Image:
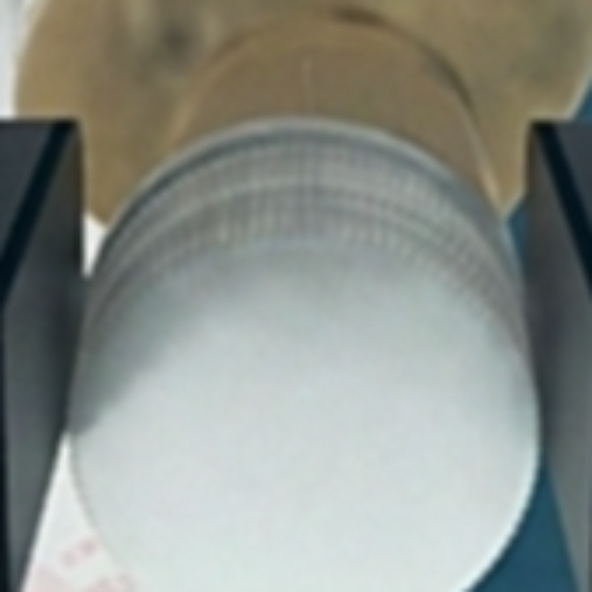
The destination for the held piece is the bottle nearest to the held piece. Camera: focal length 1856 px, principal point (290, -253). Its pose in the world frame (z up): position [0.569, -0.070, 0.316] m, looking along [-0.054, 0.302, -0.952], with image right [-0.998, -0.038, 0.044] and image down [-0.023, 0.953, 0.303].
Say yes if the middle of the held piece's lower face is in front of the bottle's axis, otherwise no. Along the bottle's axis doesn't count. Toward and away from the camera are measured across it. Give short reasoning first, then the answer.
Leading end at (304, 322), bottle at (338, 282)
Gap along the axis ≈ 9.3 mm
Pushed straight on, it lands at (298, 261)
Its miss has a component of 25.7 px toward the viewer
Scale that way ≈ 9.57 px/mm
Offset = 25.7 / 9.57 = 2.7 mm
Answer: Yes
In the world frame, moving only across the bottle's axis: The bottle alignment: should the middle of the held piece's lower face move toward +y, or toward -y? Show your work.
Move to the right ≈ 3.4 mm, along [-0.99, -0.13, 0.00]
Move away from the viewer ≈ 2.7 mm, along [-0.13, 0.99, 0.00]
y: 3.4 × -0.13 + 2.7 × 0.99 = 2.2 mm
Answer: +y
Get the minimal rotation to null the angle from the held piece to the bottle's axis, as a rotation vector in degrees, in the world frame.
[-6, -3, 0]
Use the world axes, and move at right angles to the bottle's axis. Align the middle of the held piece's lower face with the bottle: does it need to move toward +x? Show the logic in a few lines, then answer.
Move to the right ≈ 3.4 mm, along [-0.99, -0.13, 0.00]
Move away from the viewer ≈ 2.7 mm, along [-0.13, 0.99, 0.00]
x: 3.4 × -0.99 + 2.7 × -0.13 = -3.7 mm
Answer: No
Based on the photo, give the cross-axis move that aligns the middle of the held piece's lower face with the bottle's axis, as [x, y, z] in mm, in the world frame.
[-3.7, 2.2, 0.0]
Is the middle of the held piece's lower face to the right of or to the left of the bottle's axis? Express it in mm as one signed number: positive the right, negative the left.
-3.4
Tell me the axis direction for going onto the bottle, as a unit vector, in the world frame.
[0.00, 0.00, -1.00]
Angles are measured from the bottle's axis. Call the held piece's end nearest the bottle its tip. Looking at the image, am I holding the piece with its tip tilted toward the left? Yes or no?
No
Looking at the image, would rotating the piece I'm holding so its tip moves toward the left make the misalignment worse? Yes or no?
No
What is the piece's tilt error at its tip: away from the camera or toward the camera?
The tip is off by 6° away from the camera.
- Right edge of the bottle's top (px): (514, 263)
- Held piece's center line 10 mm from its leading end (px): (303, 385)
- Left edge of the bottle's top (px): (162, 301)
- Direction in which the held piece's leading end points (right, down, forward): [0.01, -0.20, 0.98]
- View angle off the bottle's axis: 34°
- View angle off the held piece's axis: 29°
